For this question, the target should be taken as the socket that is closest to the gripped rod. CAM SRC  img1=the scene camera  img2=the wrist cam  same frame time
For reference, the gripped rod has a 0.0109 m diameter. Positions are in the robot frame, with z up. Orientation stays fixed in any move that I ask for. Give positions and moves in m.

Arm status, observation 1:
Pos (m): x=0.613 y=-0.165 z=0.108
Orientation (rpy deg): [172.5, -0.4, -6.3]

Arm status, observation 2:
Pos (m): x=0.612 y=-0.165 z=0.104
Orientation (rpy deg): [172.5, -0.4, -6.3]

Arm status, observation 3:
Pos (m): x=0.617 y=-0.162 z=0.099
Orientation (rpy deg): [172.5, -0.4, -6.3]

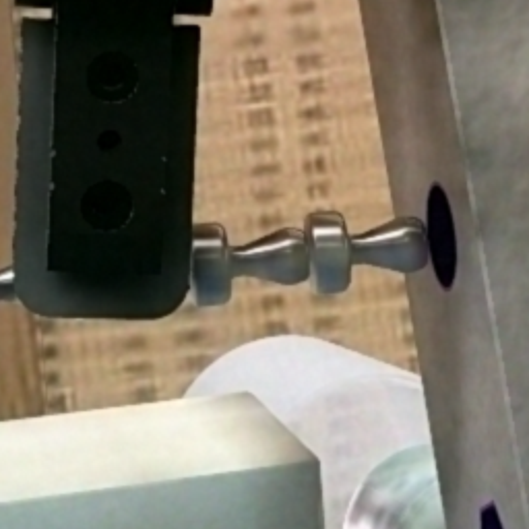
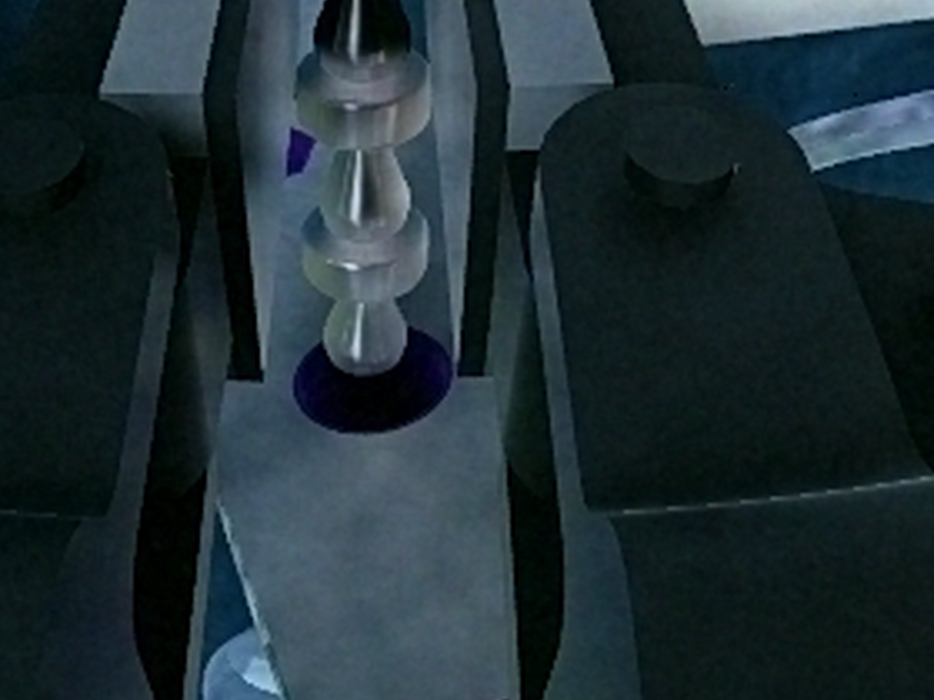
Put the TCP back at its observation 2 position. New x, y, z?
x=0.612 y=-0.165 z=0.104

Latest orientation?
[172.5, -0.4, -6.3]
